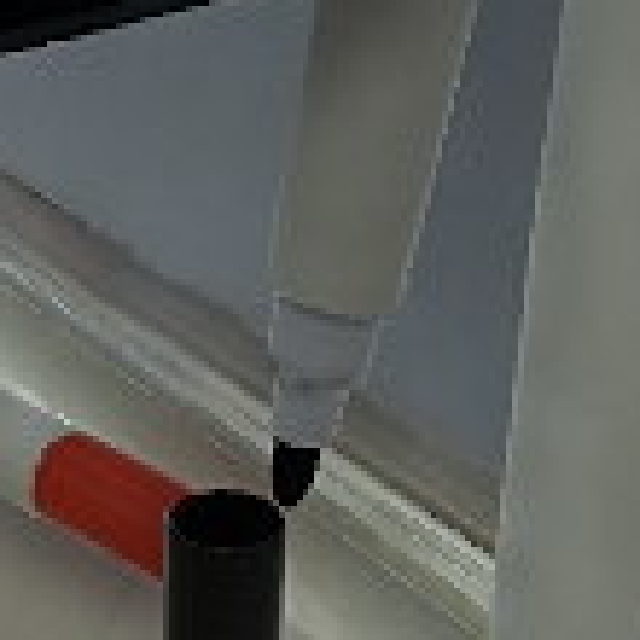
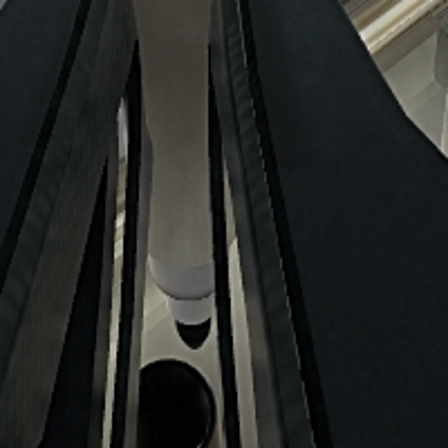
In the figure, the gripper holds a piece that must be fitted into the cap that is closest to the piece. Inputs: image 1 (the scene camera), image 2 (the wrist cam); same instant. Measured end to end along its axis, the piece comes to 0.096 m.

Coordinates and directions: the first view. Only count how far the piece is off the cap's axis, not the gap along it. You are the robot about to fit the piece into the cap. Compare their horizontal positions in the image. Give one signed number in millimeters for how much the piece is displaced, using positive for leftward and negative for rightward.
-5.1 mm
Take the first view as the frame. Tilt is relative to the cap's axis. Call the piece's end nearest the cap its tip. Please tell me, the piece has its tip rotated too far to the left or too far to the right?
Too far to the left.
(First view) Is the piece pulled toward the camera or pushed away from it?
pulled
